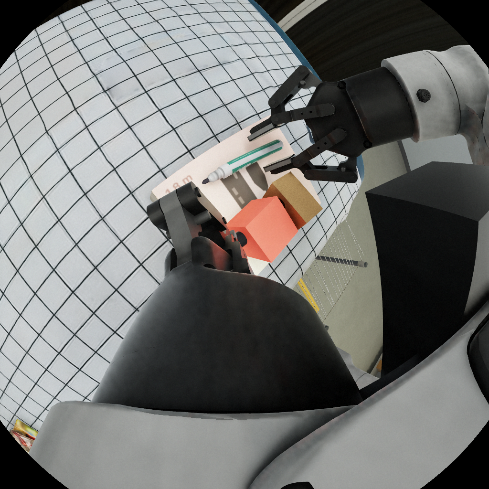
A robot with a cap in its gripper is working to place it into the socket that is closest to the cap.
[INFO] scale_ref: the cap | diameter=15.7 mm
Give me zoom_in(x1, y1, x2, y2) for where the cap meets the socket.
zoom_in(220, 180, 320, 280)
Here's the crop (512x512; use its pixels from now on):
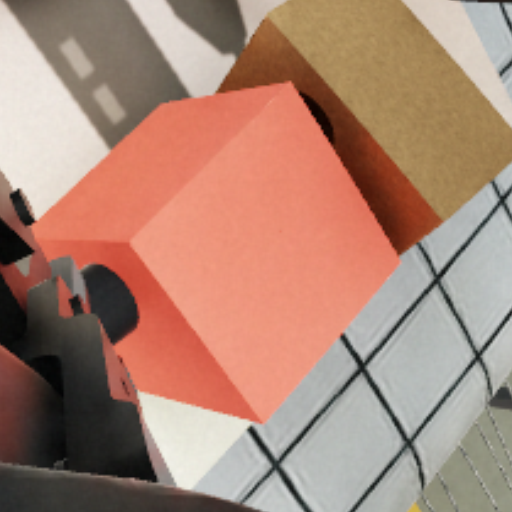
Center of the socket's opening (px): [304, 124]
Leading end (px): [110, 297]
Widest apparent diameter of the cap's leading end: 81 px
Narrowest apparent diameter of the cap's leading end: 42 px
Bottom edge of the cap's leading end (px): [134, 331]
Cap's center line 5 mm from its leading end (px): [92, 311]
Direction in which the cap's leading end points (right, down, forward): [0.69, -0.52, 0.51]
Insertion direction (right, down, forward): [0.74, -0.56, 0.37]
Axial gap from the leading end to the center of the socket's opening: 62.2 mm
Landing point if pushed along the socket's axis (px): [322, 141]
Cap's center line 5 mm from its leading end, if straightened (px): [90, 312]

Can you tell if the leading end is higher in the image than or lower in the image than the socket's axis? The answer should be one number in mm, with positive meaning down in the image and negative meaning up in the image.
5.3

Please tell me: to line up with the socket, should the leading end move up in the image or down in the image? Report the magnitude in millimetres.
Up, 5.3 mm

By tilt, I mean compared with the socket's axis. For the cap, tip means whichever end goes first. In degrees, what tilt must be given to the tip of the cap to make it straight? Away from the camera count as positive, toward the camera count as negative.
-9°

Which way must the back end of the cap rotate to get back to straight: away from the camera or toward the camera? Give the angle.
Away from the camera, 9°

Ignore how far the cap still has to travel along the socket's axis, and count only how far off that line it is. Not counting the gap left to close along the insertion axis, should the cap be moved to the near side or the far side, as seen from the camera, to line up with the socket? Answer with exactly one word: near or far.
far

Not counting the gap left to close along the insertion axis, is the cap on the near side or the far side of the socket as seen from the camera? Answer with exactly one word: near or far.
near
